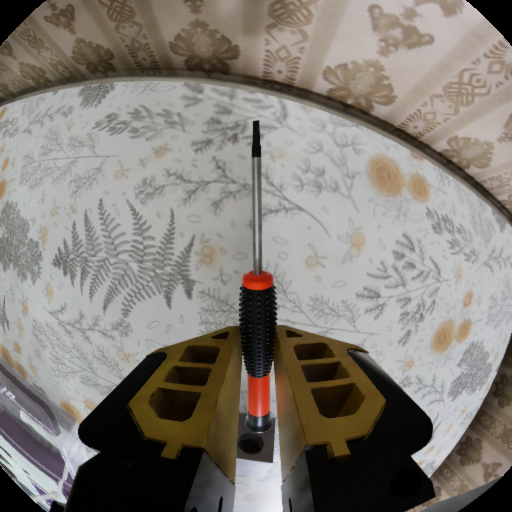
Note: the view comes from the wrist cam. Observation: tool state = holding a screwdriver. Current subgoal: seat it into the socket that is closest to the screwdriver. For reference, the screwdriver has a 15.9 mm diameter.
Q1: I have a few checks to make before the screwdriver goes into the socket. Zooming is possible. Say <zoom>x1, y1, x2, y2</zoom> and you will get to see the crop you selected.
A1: <zoom>190, 360, 330, 500</zoom>
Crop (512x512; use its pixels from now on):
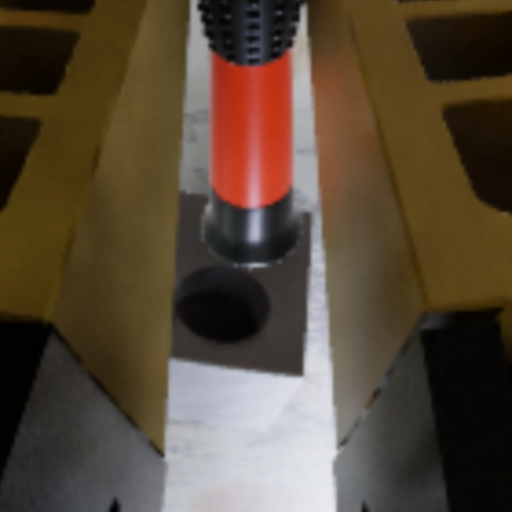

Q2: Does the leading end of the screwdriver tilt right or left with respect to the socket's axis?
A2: right

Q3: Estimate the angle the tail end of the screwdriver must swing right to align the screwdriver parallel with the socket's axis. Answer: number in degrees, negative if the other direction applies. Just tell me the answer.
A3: 10

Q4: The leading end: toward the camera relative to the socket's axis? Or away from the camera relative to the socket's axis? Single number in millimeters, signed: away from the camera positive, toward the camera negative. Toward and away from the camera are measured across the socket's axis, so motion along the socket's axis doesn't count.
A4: 0.9

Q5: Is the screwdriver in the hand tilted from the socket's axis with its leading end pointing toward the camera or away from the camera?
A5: away

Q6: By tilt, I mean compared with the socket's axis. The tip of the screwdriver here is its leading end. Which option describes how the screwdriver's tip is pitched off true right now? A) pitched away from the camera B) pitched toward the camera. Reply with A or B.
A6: A

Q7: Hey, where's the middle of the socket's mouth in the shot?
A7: [222, 303]

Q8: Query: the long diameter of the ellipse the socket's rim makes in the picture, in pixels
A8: 97 px

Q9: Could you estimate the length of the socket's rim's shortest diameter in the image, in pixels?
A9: 76 px

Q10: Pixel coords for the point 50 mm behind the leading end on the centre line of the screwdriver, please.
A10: [250, 26]

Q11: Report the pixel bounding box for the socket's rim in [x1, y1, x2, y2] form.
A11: [174, 265, 270, 343]

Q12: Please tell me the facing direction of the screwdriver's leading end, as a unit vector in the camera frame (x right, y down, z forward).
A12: [0.01, 0.95, 0.31]

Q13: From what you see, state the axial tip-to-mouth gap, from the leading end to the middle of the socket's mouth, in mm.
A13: 26.4 mm

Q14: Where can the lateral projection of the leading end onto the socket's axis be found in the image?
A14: [250, 233]

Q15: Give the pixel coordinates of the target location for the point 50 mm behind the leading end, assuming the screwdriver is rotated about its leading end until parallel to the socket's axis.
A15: [327, 17]

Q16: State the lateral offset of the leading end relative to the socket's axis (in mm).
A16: 0.9 mm

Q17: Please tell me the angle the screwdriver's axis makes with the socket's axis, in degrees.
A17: 11 degrees
